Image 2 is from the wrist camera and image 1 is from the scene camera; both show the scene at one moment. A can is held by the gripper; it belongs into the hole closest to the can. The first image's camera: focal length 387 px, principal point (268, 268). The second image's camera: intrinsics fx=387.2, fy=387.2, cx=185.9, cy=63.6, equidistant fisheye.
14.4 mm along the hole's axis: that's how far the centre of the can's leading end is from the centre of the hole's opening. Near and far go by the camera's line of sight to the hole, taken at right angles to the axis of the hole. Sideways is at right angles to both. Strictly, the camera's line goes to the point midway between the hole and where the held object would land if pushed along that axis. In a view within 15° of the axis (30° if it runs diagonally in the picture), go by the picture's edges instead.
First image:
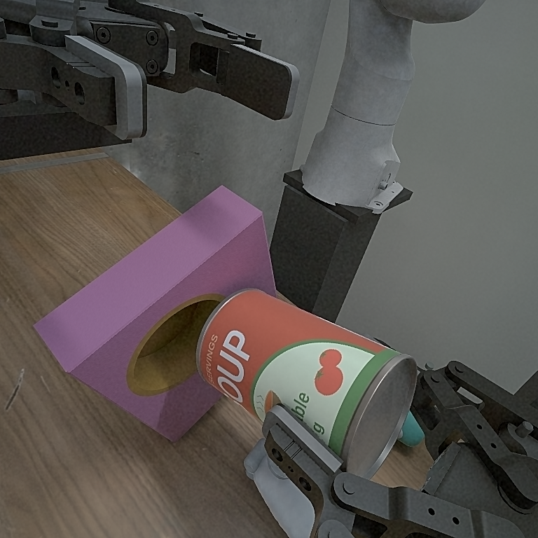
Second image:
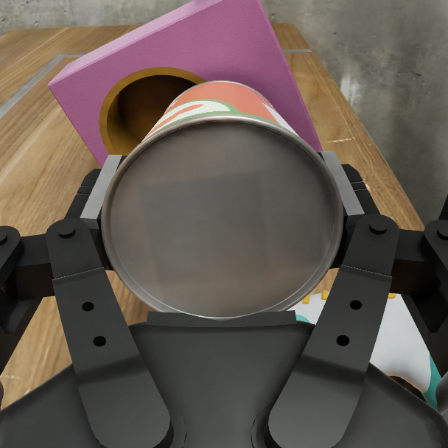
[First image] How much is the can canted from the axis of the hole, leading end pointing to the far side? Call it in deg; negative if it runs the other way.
15
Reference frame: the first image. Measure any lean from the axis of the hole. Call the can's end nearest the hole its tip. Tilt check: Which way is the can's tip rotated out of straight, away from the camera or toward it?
The tip is rotated 15° away from the camera.
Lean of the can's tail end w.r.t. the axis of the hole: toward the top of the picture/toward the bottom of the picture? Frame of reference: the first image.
Up
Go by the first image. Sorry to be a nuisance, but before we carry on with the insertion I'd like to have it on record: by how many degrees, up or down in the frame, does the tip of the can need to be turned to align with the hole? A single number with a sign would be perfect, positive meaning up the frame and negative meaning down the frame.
+9°
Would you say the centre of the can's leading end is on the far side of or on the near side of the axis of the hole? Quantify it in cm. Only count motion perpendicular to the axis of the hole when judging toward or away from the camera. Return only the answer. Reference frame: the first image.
Far side, 1.58 cm
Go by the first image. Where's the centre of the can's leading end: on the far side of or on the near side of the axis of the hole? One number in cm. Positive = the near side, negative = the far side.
-1.58
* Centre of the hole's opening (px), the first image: (184, 345)
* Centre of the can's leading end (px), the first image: (238, 337)
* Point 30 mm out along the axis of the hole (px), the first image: (217, 379)
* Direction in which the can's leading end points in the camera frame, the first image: [-0.73, -0.28, 0.62]
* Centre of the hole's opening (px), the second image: (165, 131)
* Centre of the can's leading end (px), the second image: (220, 143)
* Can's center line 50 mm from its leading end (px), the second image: (221, 175)
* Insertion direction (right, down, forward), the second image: [0.07, -0.34, 0.94]
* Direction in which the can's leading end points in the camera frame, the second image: [0.08, -0.04, 1.00]
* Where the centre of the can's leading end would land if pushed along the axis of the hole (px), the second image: (220, 130)
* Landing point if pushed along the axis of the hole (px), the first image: (223, 323)
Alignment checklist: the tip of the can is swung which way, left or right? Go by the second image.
right
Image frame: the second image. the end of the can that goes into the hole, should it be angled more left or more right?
left
